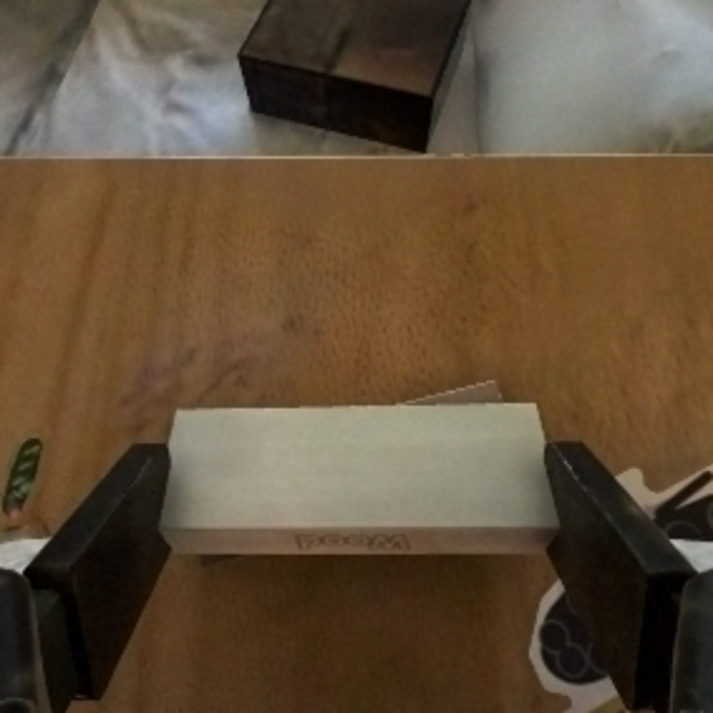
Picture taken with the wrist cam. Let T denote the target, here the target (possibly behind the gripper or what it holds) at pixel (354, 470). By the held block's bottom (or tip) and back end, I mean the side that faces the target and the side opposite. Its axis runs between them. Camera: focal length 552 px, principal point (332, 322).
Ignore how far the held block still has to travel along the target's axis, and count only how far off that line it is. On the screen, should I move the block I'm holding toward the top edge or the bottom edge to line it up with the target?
top
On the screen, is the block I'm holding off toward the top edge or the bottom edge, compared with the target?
bottom
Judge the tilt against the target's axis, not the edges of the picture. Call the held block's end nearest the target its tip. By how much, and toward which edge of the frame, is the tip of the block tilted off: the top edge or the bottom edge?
19.8° toward the bottom edge
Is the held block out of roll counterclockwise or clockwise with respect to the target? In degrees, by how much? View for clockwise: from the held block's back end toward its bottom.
clockwise, 13.5°
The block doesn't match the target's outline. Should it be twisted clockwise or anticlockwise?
anticlockwise
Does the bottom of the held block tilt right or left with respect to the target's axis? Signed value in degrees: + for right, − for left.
1.0
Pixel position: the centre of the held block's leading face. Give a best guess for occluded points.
(355, 492)
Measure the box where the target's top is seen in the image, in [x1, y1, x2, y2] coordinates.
[183, 378, 533, 570]
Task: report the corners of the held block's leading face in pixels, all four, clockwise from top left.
(193, 441), (522, 436), (548, 554), (170, 555)
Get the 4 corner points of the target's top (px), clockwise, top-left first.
(183, 456), (496, 378), (533, 483), (199, 570)
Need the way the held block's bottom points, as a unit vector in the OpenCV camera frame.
[0.06, 0.64, 0.77]
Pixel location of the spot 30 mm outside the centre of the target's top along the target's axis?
(352, 454)
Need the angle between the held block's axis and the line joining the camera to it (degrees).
22.6°
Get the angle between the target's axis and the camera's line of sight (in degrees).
4.9°
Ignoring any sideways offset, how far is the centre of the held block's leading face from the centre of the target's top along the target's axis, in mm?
Can't tell exactly when looking along the axis: probably 0 to 13 mm. A side view would help.
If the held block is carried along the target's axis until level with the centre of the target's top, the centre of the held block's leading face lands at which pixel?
(355, 494)
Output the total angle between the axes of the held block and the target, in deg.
19.8°
